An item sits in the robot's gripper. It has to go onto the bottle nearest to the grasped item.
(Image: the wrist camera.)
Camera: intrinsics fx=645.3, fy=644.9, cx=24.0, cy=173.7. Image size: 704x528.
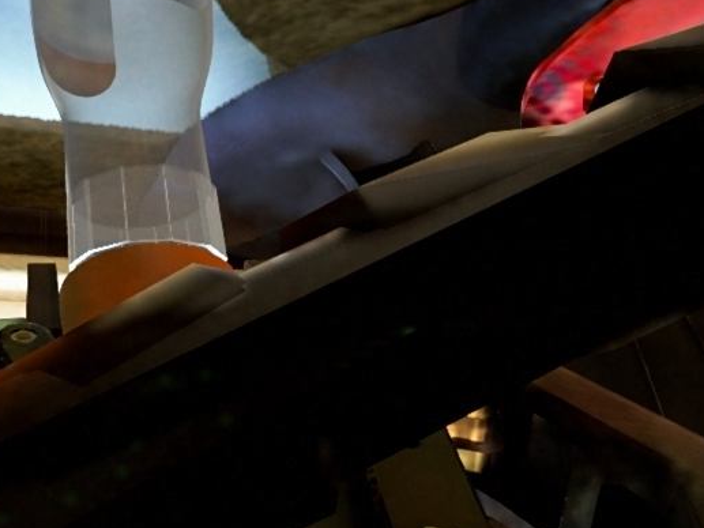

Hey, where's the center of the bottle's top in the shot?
(146, 269)

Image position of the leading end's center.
(146, 289)

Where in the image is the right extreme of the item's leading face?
(236, 281)

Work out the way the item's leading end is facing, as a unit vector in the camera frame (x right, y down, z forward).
[0.00, -0.78, 0.63]

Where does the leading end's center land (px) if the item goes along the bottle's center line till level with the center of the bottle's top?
(144, 269)

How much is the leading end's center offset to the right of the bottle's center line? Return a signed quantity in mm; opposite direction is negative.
-0.3

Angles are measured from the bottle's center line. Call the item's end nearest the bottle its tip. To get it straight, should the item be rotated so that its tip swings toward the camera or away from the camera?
Toward the camera

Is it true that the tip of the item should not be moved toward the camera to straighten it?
No

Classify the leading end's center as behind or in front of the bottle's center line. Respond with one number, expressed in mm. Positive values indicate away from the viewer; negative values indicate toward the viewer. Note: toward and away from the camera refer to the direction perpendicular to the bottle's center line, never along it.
0.0
